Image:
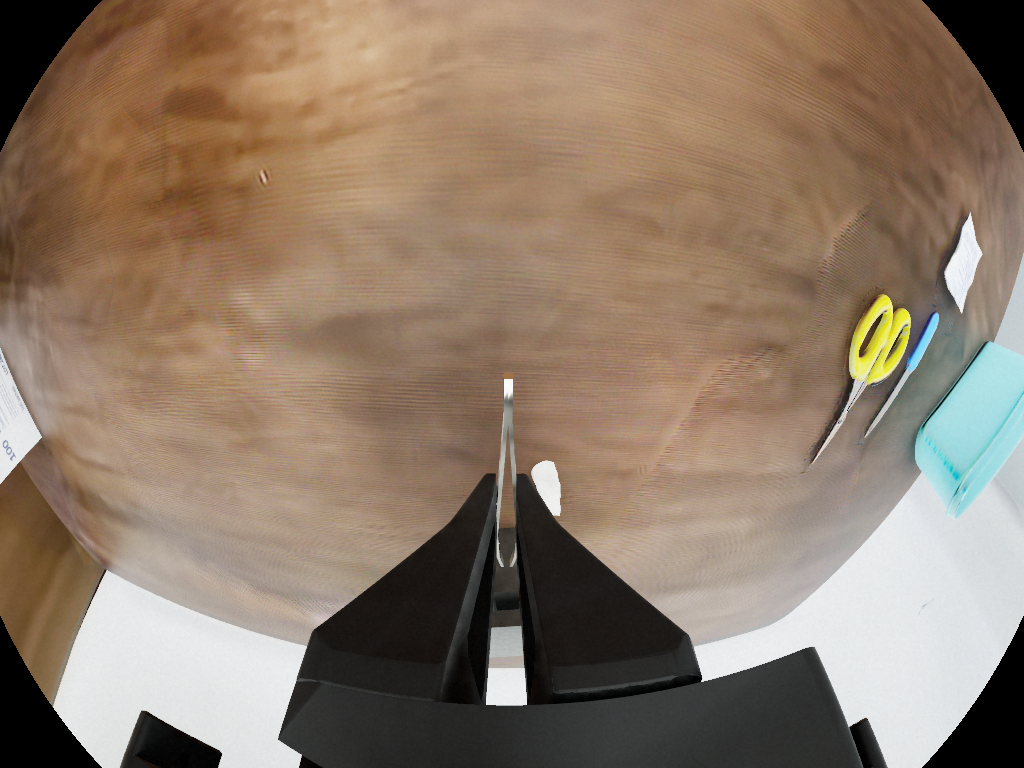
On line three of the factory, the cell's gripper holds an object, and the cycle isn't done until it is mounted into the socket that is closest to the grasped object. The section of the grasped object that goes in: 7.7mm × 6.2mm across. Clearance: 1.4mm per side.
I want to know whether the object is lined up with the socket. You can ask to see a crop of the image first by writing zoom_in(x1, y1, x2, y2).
zoom_in(430, 490, 580, 640)
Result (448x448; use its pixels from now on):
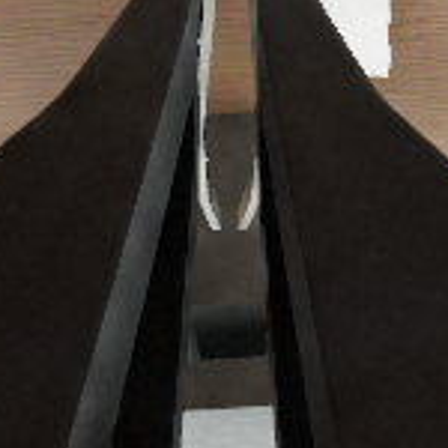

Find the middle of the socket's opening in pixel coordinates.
(228, 330)

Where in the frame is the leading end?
(229, 220)

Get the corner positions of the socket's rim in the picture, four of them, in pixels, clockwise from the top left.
(190, 306), (262, 301), (267, 355), (192, 360)

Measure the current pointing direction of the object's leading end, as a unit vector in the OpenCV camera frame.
[-0.01, 0.83, 0.56]

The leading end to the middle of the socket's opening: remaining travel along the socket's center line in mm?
30 mm

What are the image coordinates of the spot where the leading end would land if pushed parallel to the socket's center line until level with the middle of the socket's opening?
(240, 320)

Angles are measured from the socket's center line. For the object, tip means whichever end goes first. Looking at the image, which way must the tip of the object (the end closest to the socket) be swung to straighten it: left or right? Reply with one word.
right

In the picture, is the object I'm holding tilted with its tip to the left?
Yes

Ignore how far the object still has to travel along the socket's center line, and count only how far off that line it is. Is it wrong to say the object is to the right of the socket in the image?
No

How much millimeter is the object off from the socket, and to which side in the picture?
2 mm to the right

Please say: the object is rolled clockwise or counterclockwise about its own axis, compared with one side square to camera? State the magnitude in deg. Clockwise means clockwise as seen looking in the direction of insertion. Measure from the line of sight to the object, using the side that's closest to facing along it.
counterclockwise, 1°

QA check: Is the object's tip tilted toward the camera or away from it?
The tip is tilted 2° away from the camera.

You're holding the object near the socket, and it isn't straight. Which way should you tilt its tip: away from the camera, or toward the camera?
toward

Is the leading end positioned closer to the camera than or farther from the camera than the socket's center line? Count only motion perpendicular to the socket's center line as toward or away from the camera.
farther
